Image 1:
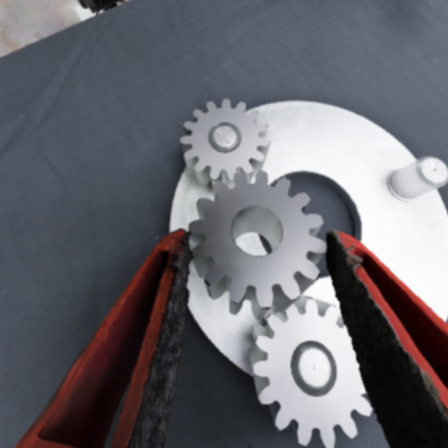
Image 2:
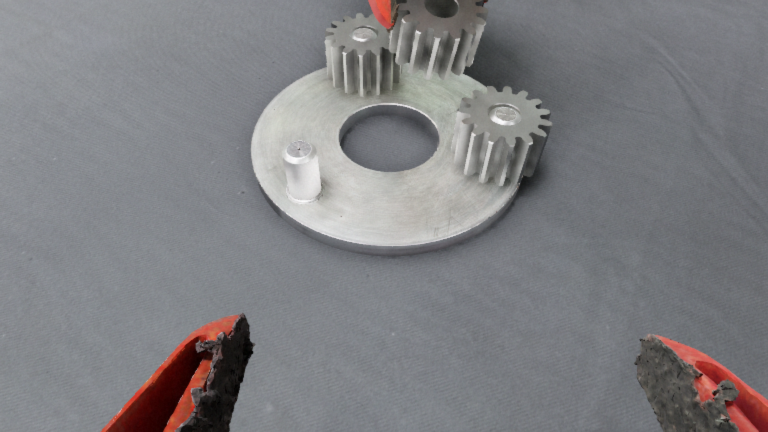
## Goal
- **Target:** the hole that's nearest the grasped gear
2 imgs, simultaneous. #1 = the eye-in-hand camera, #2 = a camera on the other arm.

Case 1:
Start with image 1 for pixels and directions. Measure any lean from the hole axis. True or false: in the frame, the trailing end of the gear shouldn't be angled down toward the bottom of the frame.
False
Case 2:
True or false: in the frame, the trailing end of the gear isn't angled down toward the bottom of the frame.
True
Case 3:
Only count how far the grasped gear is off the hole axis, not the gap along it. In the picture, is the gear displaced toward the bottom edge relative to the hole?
Yes
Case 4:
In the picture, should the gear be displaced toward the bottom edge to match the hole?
No
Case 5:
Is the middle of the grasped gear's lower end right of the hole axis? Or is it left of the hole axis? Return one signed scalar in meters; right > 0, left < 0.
-0.030
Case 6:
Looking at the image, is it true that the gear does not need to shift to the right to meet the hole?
No
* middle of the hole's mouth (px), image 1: [308, 220]
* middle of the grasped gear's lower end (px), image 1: [252, 253]
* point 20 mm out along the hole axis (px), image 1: [319, 213]
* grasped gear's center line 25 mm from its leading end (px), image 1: [256, 229]
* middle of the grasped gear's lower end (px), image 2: [431, 48]
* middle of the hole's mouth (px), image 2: [388, 135]
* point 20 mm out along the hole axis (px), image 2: [389, 103]
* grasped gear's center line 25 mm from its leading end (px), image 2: [441, 5]
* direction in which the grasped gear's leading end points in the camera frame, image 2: [-0.10, 0.46, 0.88]
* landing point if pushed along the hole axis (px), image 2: [426, 101]
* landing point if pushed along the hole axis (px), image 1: [247, 256]
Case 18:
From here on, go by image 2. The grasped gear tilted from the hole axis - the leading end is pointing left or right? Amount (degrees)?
left, 6 deg
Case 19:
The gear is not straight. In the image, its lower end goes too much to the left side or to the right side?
left
